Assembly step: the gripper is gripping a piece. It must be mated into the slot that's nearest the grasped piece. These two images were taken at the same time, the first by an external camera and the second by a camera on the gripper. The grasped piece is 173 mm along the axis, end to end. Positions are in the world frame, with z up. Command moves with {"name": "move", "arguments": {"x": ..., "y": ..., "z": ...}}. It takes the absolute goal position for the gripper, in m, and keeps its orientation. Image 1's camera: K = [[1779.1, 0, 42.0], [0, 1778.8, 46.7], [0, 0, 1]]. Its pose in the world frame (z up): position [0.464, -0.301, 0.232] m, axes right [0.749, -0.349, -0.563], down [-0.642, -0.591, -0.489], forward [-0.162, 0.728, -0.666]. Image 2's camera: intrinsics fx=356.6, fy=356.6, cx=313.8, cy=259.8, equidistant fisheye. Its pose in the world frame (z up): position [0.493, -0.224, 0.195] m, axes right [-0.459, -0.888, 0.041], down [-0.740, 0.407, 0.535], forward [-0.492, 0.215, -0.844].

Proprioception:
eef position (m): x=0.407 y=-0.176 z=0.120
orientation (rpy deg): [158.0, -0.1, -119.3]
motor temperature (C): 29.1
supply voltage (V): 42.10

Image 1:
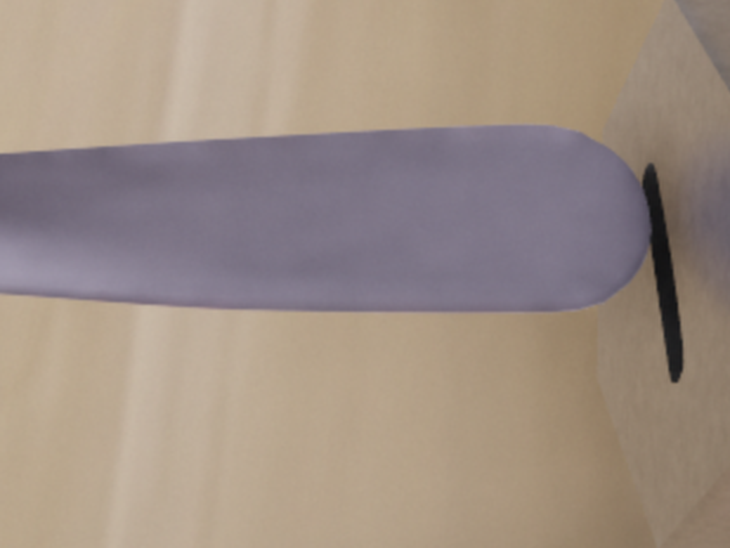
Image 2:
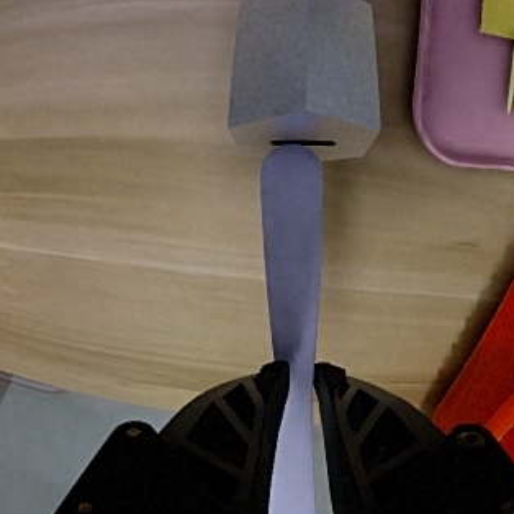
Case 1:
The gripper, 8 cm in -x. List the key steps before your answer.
Now at x=0.407 y=-0.176 z=0.120
Move by x=-0.080 y=0.000 z=0.000
x: 0.407 - 0.080 = 0.327
y: -0.176 + 0.000 = -0.176
z: 0.120 + 0.000 = 0.120
=> {"name": "move", "arguments": {"x": 0.327, "y": -0.176, "z": 0.120}}
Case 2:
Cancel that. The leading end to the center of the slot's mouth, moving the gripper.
{"name": "move", "arguments": {"x": 0.405, "y": -0.179, "z": 0.116}}
